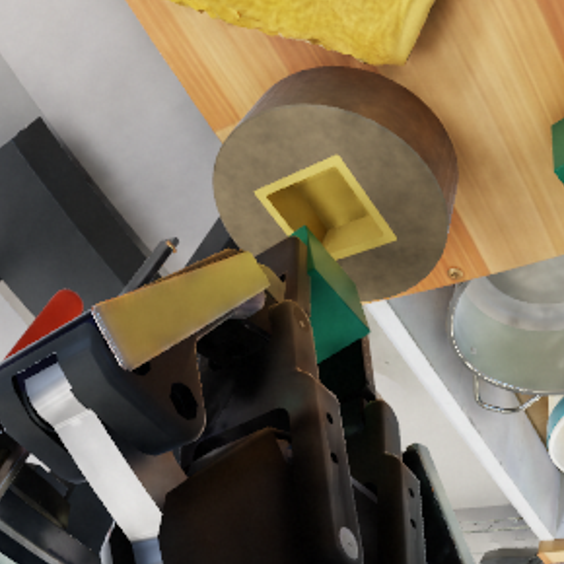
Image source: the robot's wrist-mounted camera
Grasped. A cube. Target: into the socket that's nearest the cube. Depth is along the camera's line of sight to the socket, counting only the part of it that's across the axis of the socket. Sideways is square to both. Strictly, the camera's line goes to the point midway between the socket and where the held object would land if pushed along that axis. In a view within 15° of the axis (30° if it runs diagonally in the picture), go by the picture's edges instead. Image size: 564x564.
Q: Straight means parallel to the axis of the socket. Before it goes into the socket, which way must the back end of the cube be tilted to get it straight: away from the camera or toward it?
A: The back end must be tilted 23° away from the camera.
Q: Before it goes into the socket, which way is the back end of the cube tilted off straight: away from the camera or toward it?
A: The back end is tilted 23° toward the camera.
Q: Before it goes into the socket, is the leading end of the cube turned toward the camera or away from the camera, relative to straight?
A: away
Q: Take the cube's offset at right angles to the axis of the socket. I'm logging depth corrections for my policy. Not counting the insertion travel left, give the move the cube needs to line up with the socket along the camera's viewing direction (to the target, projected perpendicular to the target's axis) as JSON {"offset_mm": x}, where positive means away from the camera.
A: {"offset_mm": -10.3}
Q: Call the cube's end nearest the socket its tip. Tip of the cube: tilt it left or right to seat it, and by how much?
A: Right by 16°
